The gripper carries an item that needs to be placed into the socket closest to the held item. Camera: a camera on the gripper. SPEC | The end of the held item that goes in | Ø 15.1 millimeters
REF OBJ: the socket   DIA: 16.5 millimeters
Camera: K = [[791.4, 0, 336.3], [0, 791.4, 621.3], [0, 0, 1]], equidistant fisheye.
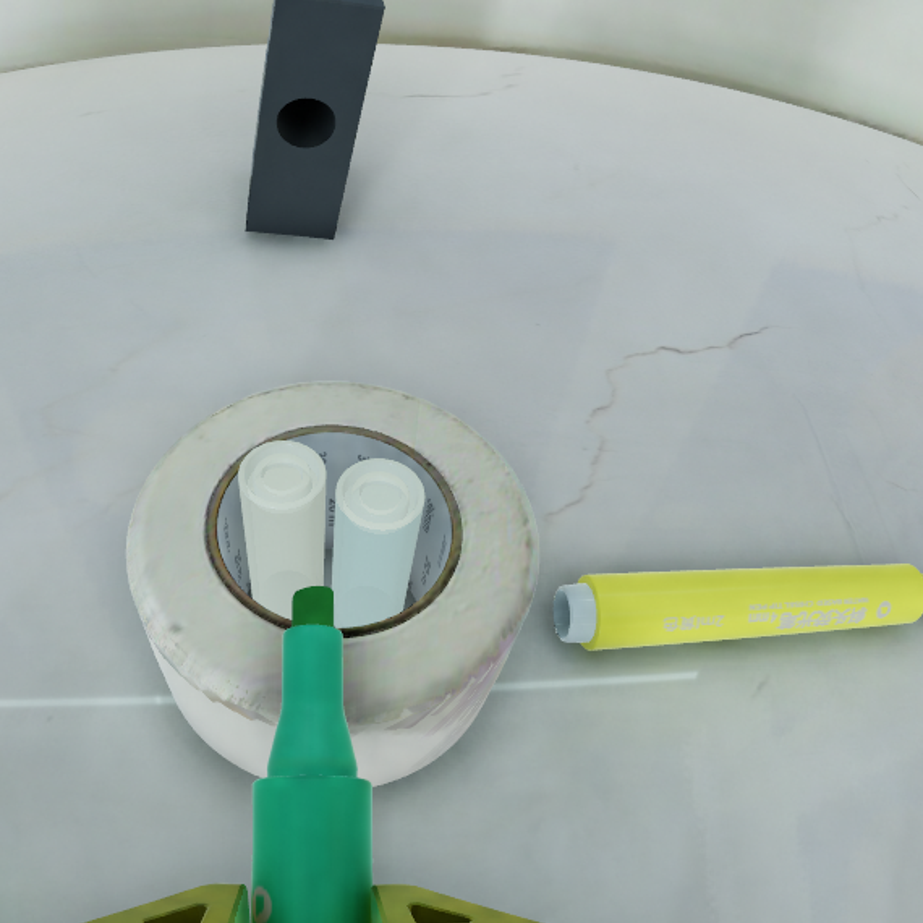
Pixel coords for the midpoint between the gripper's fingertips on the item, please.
(312, 905)
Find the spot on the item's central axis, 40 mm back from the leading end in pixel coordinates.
(312, 891)
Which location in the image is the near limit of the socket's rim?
(305, 97)
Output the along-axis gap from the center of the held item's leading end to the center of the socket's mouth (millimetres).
157.1 mm
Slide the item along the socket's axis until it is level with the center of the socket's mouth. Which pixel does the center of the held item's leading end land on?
(305, 89)
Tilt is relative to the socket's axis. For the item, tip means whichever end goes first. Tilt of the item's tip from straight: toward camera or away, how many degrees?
Toward, 10°
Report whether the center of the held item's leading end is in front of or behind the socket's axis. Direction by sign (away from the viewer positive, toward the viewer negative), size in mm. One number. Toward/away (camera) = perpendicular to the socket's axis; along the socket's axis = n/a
-11.1
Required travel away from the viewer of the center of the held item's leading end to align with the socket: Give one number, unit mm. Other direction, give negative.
+11.1
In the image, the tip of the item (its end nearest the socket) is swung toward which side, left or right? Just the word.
right
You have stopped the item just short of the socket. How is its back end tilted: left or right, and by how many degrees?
Left, 2°
